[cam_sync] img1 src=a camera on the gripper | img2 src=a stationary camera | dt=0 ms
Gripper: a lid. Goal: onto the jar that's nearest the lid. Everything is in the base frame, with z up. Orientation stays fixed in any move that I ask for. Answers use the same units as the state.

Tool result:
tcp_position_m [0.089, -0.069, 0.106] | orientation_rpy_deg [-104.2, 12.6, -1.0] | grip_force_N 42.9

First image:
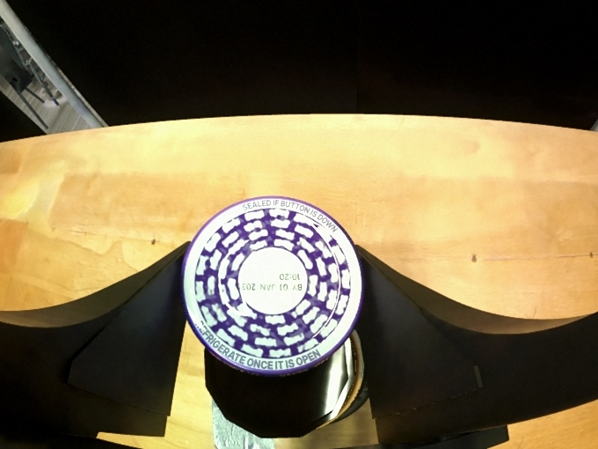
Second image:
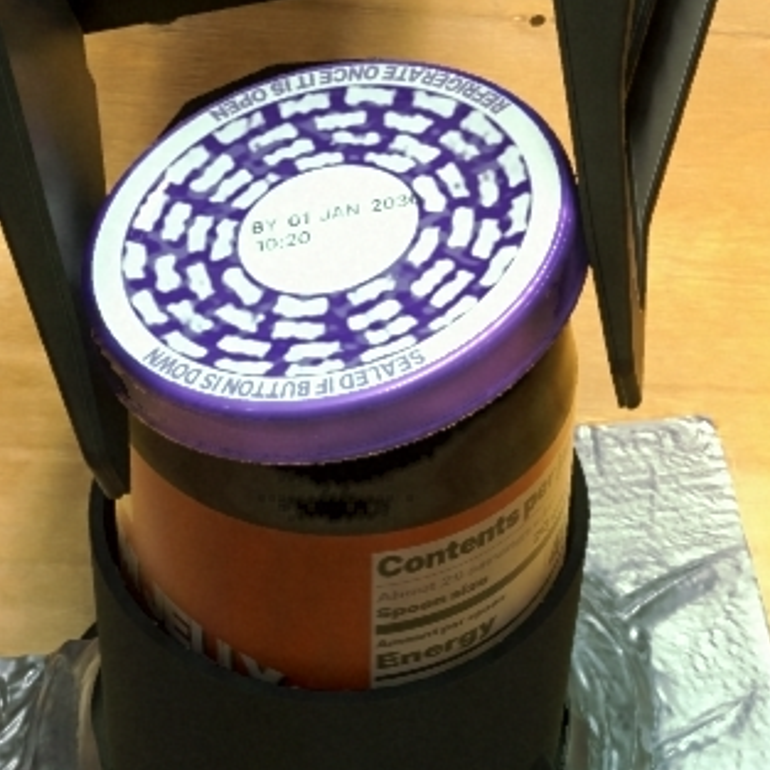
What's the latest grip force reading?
42.9 N
